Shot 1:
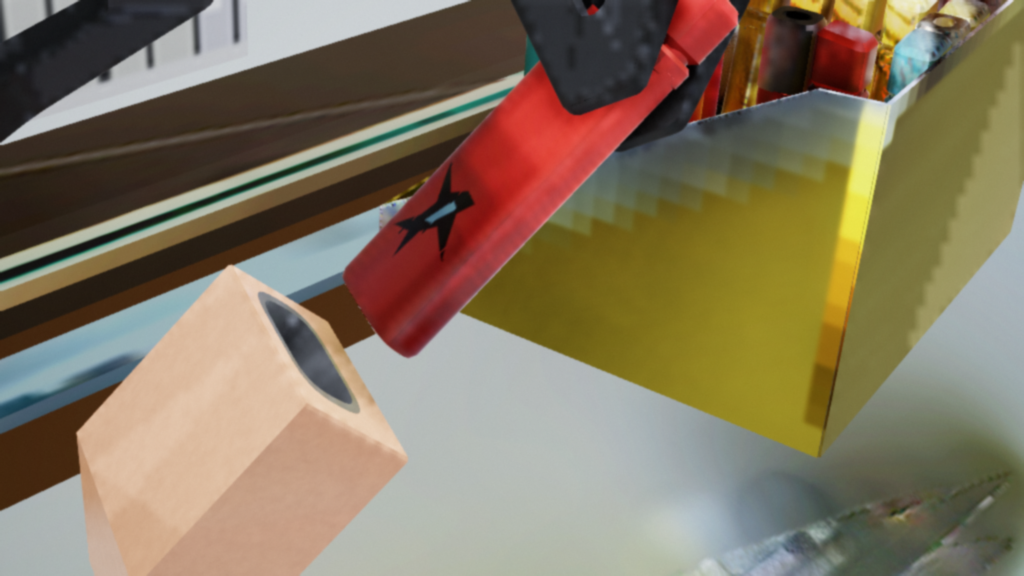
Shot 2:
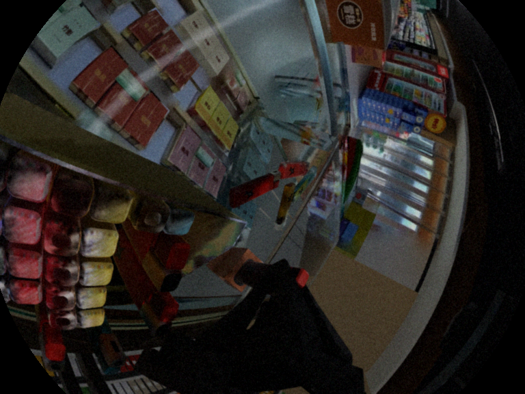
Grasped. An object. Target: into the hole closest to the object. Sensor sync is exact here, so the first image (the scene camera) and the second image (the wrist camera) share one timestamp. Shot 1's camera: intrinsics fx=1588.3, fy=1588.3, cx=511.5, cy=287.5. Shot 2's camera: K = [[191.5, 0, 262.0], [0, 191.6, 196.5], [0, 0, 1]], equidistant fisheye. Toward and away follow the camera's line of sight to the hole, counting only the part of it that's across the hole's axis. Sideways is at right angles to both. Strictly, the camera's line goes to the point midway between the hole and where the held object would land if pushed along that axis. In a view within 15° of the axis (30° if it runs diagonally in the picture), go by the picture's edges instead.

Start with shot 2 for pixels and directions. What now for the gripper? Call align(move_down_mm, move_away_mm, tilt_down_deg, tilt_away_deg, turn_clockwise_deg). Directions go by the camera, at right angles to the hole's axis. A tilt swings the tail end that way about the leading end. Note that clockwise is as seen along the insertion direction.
align(0.9, 7.4, 0, 0, 0)

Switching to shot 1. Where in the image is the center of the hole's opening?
[308, 351]

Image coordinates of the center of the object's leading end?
[373, 318]

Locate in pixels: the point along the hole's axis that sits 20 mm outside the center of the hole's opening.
[386, 266]

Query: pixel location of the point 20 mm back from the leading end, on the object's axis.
[452, 235]

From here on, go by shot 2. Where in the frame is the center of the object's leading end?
[243, 271]

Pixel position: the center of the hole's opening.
[245, 272]

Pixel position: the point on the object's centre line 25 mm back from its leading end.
[256, 274]

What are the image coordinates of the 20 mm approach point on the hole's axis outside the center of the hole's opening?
[254, 275]

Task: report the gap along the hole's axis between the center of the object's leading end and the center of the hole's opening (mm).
10.5

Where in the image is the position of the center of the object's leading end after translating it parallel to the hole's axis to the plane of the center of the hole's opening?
[239, 269]

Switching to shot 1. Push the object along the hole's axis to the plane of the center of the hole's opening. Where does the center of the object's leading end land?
[333, 361]
